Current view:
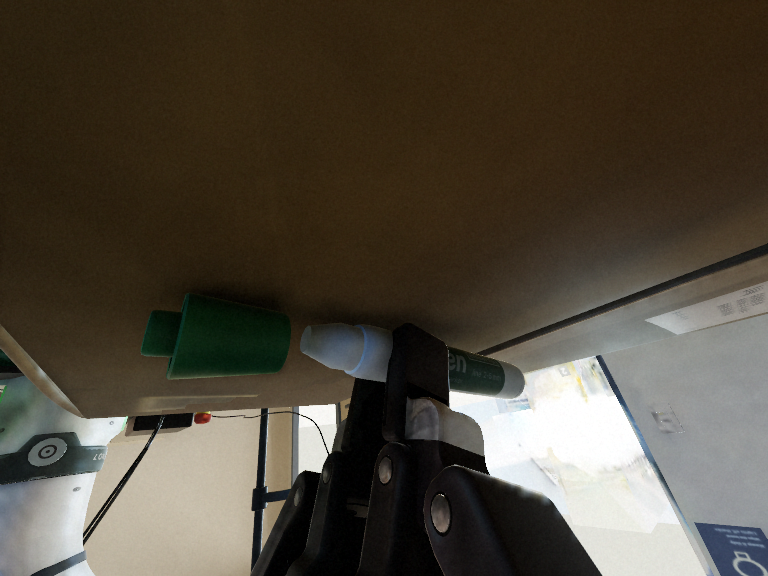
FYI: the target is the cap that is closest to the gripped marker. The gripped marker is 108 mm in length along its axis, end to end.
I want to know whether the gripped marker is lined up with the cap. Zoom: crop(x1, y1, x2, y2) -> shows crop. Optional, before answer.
crop(240, 270, 420, 450)
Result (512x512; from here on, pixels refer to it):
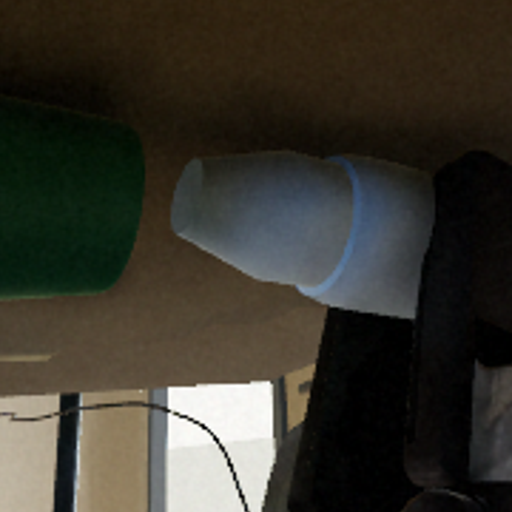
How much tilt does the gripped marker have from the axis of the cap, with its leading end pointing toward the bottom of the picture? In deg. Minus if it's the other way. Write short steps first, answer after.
Leading end at (186, 195)
30 mm back along its center line: (413, 243)
If it were straight, that would be at (409, 216)
The difference has a component of 26.5 px toward the bottom of the picture
At about 8.11 px/mm, that's 26.5 / 8.11 = 3.3 mm
Its tail end leans asin(3.3 / 30) = 6° that way, so its leading end points toward the top of the picture
=> -6
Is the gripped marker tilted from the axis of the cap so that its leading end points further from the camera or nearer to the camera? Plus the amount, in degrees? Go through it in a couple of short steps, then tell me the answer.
Leading end at (186, 195)
30 mm back along its center line: (413, 243)
If it were straight, that would be at (409, 216)
The difference has a component of 8.1 px nearer to the camera
At about 4.95 px/mm, that's 8.1 / 4.95 = 1.6 mm
Its tail end leans asin(1.6 / 30) = 3° that way, so its leading end points further from the camera
=> Further, 3°
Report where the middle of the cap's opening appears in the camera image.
(112, 206)
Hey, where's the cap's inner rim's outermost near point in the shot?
(140, 209)
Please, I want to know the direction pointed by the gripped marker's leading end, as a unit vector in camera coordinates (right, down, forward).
[-0.80, -0.30, -0.53]
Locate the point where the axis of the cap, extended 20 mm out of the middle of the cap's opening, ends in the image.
(293, 220)
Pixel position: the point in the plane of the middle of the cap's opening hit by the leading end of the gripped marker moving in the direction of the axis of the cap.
(107, 188)
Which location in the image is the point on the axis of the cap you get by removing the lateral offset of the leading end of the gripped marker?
(193, 212)
